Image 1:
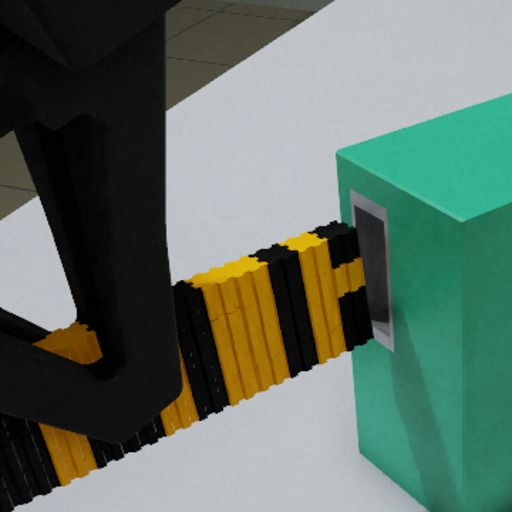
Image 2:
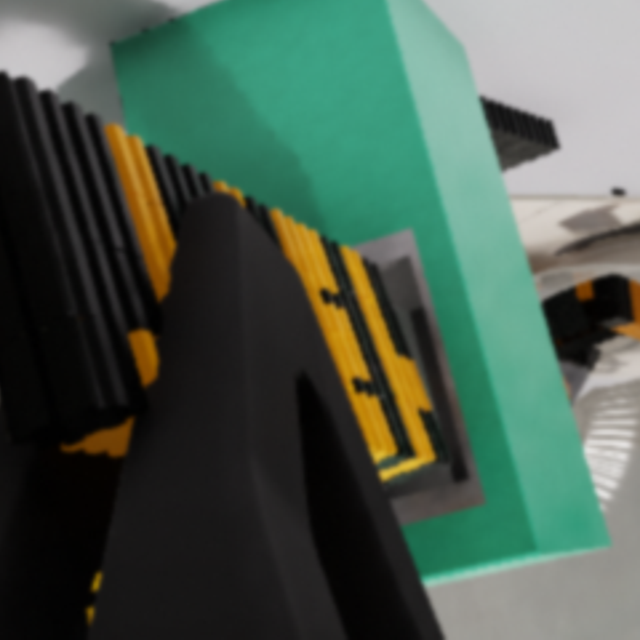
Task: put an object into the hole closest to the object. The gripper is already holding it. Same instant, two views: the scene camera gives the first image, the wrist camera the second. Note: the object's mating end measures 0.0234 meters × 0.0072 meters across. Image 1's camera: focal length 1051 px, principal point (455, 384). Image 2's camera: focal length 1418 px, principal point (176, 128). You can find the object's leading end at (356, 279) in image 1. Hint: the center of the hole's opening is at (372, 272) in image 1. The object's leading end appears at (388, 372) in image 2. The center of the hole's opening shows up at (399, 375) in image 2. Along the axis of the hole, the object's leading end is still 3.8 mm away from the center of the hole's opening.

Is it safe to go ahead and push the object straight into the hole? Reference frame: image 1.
Not yet. Roll the object 7 degrees clockwise, as seen from its tail end. Then push it straight in.
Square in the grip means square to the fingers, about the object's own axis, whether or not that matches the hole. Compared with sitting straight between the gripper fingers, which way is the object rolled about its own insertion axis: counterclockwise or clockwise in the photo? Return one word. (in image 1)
counterclockwise
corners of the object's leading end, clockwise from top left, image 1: (337, 218), (358, 228), (375, 338), (355, 327)
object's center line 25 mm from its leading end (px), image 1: (243, 328)
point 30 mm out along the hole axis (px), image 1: (236, 328)
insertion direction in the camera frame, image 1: [0.77, -0.38, 0.51]
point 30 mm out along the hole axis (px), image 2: (305, 348)
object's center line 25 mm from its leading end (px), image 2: (306, 345)
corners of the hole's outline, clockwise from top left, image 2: (333, 278), (410, 254), (470, 480), (388, 500)
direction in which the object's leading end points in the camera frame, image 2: [0.44, 0.25, 0.86]
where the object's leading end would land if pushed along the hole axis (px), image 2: (398, 375)
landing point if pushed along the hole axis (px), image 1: (372, 273)
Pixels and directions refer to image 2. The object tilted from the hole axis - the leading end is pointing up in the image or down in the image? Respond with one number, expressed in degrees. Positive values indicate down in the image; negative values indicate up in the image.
1
